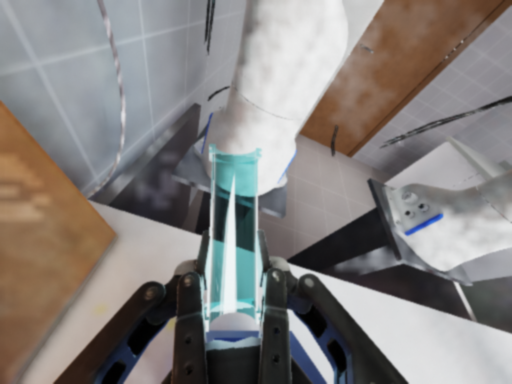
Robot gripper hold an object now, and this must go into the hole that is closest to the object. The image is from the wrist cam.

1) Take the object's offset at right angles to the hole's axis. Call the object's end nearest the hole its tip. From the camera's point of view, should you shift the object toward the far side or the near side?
The near side
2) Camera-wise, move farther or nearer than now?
Nearer
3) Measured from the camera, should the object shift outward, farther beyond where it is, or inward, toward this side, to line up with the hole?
Inward
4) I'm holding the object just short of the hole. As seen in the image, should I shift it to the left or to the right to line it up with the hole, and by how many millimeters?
To the right, 15.2 mm
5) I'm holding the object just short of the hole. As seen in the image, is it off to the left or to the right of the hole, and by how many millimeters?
To the left, 15.2 mm
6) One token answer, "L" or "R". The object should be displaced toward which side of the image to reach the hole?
R
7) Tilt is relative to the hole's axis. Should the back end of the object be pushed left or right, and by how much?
Right, 11.2°
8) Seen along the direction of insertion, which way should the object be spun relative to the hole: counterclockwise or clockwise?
It should be spun counterclockwise.
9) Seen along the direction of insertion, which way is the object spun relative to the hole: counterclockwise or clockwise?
It's spun clockwise.
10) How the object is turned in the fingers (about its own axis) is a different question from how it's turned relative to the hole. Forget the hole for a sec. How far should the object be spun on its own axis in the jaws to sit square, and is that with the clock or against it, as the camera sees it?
5.9 degrees with the clock
